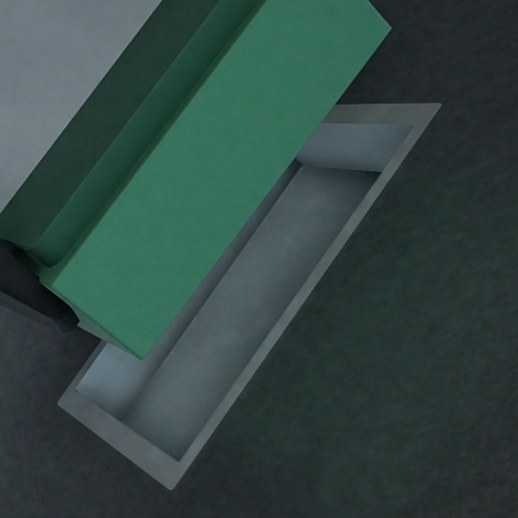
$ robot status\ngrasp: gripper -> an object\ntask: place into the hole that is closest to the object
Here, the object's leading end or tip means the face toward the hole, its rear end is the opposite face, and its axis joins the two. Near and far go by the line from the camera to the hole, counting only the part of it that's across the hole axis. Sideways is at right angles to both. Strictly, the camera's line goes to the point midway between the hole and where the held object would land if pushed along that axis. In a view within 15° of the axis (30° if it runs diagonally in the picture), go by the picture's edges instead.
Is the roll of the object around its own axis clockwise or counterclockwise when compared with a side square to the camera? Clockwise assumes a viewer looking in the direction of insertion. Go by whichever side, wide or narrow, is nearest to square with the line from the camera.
Counterclockwise

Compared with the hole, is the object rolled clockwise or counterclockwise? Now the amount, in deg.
Clockwise, 1 degree

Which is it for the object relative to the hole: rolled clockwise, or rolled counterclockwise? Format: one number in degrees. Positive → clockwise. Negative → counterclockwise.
+1

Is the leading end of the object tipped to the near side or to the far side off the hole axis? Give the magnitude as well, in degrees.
Near side, 7 degrees

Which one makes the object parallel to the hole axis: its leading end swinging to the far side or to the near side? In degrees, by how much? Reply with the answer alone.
Far side, 7 degrees

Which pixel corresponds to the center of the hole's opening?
(226, 271)

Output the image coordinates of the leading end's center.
(212, 190)

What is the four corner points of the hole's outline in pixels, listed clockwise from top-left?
(264, 122), (415, 124), (178, 462), (74, 389)

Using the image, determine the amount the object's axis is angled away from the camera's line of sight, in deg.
65 degrees

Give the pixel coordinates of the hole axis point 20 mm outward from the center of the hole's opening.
(158, 206)

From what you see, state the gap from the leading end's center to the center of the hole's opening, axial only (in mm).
15.4 mm

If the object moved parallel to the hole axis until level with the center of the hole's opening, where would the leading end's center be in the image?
(263, 241)

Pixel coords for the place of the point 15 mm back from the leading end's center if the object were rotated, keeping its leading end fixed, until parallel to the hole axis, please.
(157, 134)

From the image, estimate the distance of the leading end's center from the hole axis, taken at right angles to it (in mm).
8.3 mm
